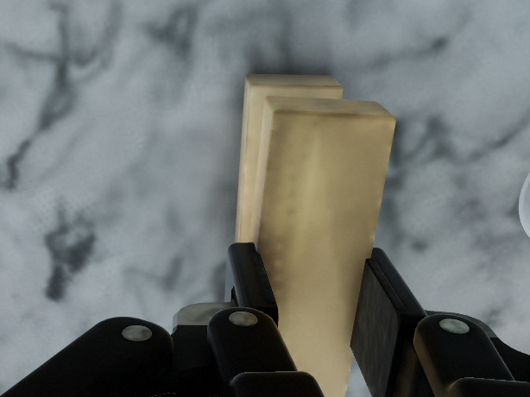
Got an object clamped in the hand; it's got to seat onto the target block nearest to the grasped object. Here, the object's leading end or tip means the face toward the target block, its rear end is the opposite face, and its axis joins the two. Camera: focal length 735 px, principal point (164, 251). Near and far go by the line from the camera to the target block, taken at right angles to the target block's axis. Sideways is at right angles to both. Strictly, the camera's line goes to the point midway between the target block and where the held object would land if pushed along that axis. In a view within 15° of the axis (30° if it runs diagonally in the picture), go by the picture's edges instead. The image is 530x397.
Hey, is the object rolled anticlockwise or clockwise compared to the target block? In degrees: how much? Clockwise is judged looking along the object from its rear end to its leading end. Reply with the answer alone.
2 degrees clockwise

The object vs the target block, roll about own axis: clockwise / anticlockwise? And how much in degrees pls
2 degrees clockwise

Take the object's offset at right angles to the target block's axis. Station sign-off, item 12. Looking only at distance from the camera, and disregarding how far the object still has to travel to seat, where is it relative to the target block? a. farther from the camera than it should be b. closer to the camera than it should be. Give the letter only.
b

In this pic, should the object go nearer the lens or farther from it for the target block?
Farther
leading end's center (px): (299, 254)
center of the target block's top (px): (285, 216)
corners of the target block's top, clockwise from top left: (249, 83), (345, 85), (315, 330), (232, 328)
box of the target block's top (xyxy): [232, 83, 345, 330]
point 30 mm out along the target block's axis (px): (301, 261)
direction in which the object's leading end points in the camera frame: [0.01, -0.41, 0.91]
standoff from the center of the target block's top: 37.2 mm
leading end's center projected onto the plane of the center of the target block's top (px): (279, 198)
